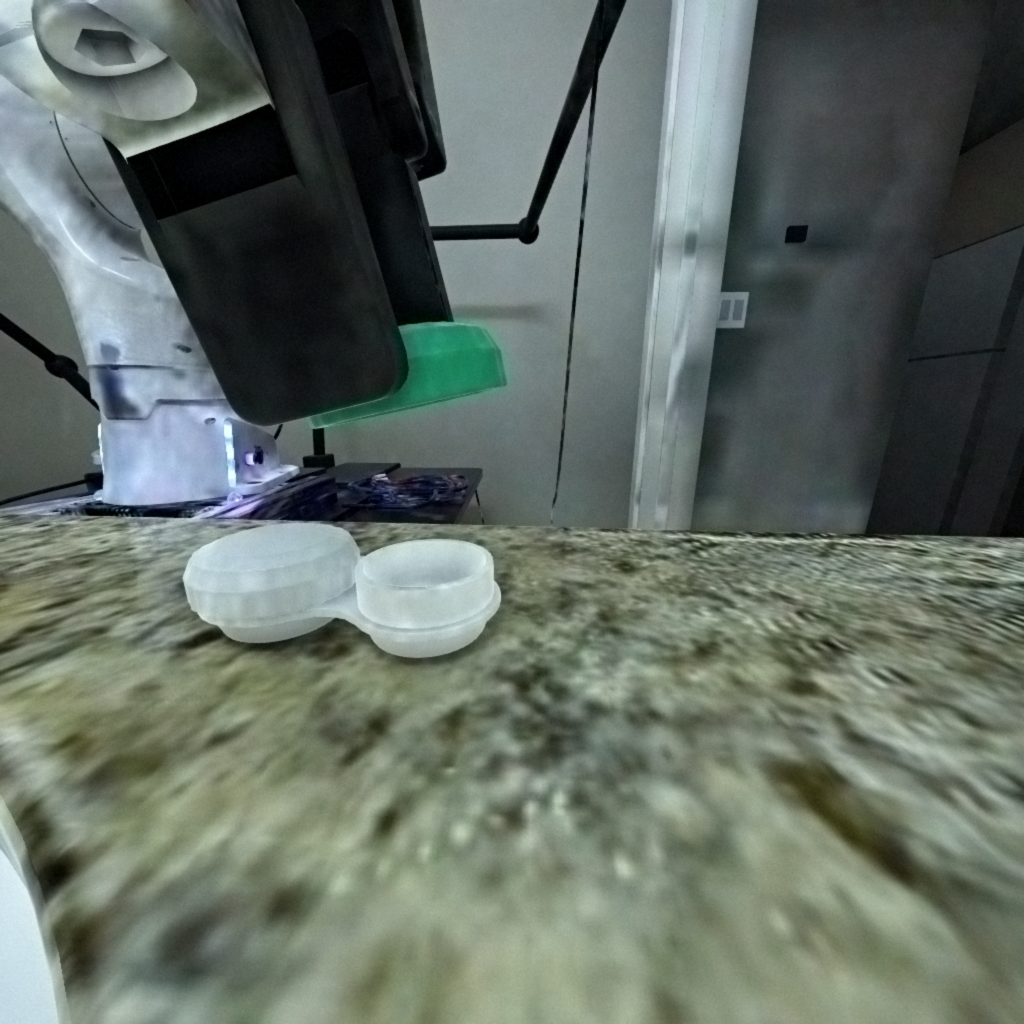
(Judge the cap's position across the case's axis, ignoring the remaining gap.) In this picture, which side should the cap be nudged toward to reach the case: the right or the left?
It should be nudged toward the right.
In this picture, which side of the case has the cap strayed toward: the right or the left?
It has strayed toward the left.
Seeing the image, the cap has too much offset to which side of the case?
The left
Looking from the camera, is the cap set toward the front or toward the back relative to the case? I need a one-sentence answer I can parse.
It is set toward the front.
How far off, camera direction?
6.5 mm too close to the camera.
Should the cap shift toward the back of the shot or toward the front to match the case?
Toward the back
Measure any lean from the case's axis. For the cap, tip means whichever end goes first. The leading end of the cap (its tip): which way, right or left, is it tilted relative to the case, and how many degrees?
Right, 13°
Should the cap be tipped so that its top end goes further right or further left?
right
